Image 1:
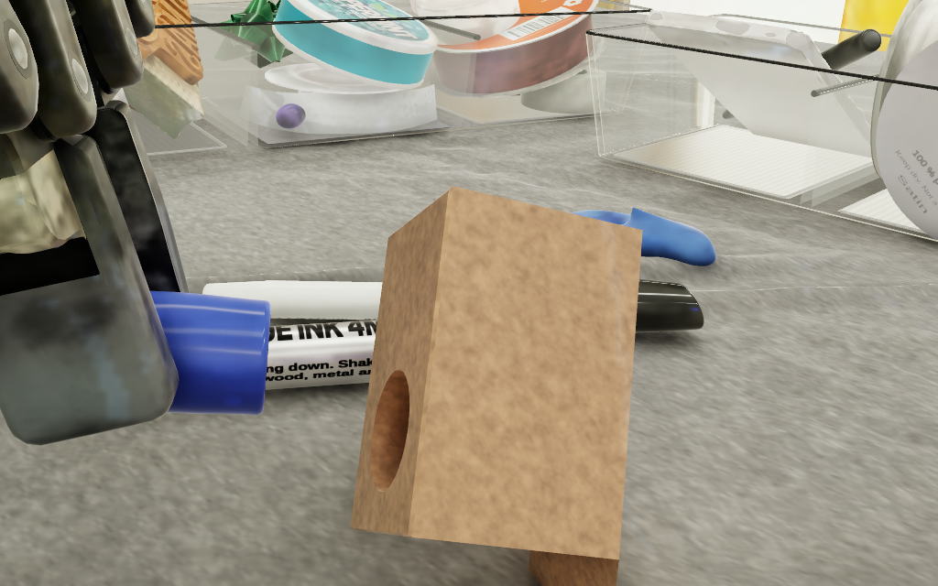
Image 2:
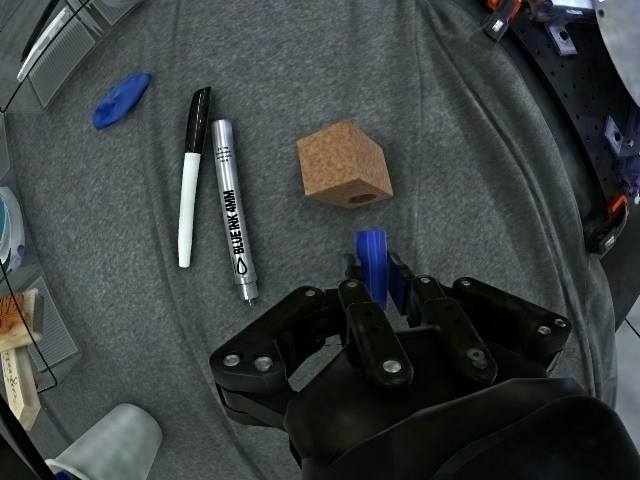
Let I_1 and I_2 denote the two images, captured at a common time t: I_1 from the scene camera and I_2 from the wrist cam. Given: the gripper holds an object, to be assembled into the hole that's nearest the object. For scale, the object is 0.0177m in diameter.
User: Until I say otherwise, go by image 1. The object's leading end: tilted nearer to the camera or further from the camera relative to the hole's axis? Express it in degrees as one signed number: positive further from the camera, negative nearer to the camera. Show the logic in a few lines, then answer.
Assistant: If it were straight, the object would be seen about 81° from end-on
It's seen about 90° from end-on
Its back end leans 90 - 81 = 9° further from the camera, so its leading end points nearer to the camera
Answer: -9
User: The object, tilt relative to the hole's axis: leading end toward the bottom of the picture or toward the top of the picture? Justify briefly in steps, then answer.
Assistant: Leading end at x=267, y=357
10 mm back along its center line: x=198, y=353
If it were straight, that would be at x=199, y=347
The difference has a component of 6.5 px toward the bottom of the picture
At about 6.82 px/mm, that's 6.5 / 6.82 = 1.0 mm
Its back end leans asin(1.0 / 10) = 6° that way, so its leading end points toward the top of the picture
Answer: Up
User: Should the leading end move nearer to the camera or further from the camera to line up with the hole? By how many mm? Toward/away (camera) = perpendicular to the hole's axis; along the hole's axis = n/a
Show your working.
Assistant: Image 1: leading end at x=267, y=357, hole at x=389, y=430
Image 2: leading end at x=370, y=230, hole at x=361, y=198
Let g be the gap along the axis, d the offset away from image 1's camera, and s the offset downward in image 1
s ≈ -8.1 mm
In image 1 it looks 19.6 mm out along the axis: 0.96 g + 0.28 d + 0.01 s = 19.6
In image 2 it looks 1.6 mm across the axis (right is positive): -0.97 d + 0.26 s = 1.6
Solving: g = 21.6 mm, d = -3.8 mm
Answer: 3.8 mm further
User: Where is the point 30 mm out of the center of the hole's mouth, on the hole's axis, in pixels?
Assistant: x=198, y=402
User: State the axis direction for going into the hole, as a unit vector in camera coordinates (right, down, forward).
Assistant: [0.93, 0.18, 0.33]
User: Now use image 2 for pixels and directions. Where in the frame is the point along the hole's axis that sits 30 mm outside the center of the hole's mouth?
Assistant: x=370, y=246
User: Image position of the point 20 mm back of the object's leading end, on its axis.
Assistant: x=372, y=265
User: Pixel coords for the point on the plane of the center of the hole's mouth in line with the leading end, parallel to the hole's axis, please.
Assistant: x=363, y=194
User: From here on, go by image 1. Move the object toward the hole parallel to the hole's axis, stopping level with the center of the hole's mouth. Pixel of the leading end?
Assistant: x=404, y=380
